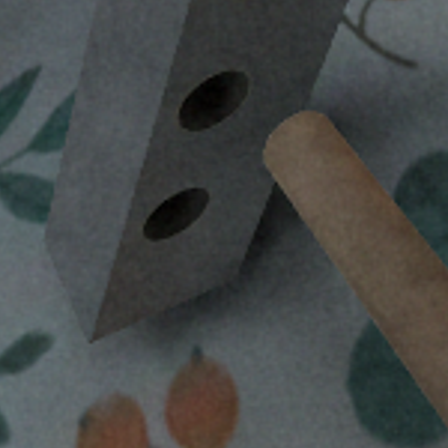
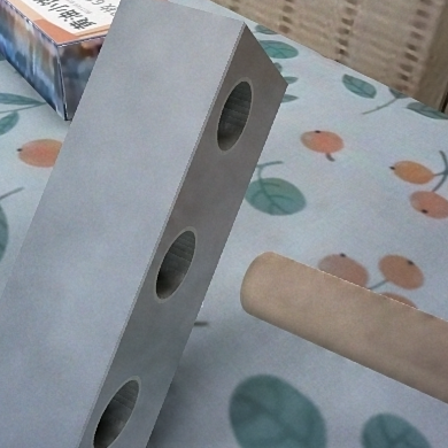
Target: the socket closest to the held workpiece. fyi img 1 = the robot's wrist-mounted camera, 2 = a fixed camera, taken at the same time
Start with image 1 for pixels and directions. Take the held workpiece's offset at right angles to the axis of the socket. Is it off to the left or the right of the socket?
right
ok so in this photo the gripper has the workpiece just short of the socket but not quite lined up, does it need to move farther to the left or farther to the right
farther to the left
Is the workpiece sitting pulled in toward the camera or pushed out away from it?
Pushed out away from the camera, 3 mm.
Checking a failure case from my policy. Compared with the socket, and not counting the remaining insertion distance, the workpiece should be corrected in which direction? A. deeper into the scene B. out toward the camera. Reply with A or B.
B
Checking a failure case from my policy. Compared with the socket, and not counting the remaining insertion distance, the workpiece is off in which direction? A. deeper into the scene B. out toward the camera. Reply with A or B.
A
